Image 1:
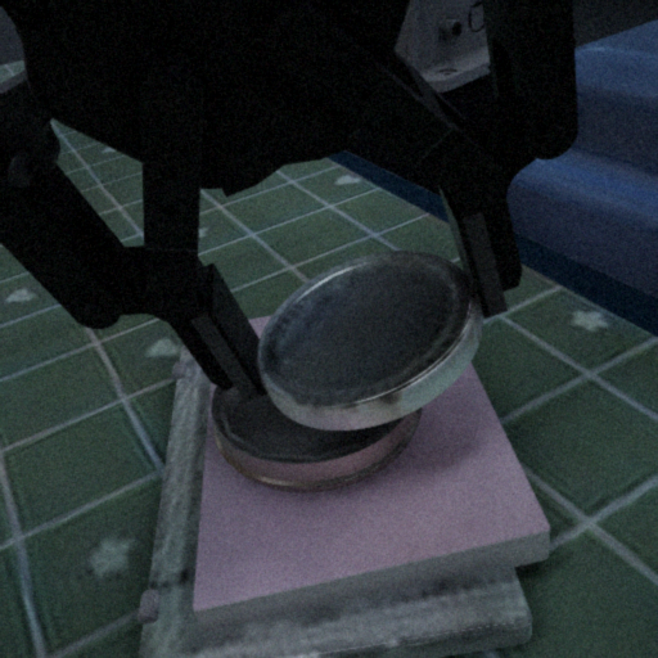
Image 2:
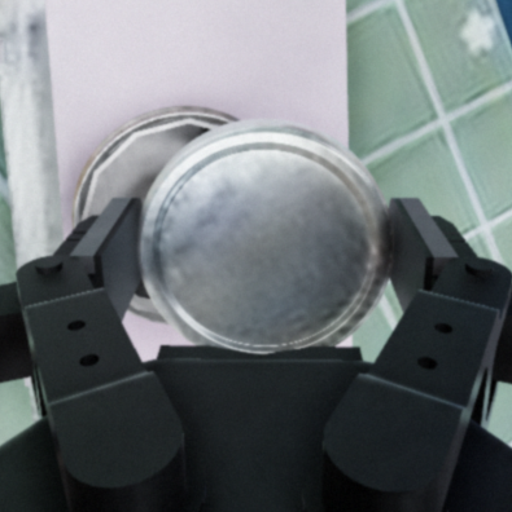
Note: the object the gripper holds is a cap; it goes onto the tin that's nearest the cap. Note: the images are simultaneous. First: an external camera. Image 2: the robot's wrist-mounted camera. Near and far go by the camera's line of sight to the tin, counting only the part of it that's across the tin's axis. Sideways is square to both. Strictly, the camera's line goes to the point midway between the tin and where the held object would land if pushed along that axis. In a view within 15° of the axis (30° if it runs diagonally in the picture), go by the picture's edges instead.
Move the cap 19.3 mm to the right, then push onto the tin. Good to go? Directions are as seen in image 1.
Not yet. That move goes the wrong way. Tilt the cap's back end 13° to the right and 3° away from the viewer, pivoting on its leading end. Move the cap 19.3 mm to the left. Then push it straight on.
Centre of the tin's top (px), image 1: (312, 388)
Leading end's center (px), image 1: (370, 342)
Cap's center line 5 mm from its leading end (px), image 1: (364, 330)
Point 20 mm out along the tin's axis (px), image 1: (303, 336)
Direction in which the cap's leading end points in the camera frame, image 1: [0.35, 0.72, 0.59]
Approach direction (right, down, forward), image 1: [0.13, 0.81, 0.57]
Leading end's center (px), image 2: (265, 239)
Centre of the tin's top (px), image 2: (188, 222)
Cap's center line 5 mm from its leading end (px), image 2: (264, 246)
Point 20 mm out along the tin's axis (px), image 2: (195, 244)
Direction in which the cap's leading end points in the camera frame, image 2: [0.02, -0.23, 0.97]
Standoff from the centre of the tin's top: 15.3 mm
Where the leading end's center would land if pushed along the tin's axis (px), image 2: (253, 223)
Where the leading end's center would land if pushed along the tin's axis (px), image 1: (375, 382)
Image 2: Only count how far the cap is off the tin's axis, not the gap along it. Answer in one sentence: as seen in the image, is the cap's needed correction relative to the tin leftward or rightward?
Its needed correction is leftward.
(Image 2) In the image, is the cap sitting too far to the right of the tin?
Yes
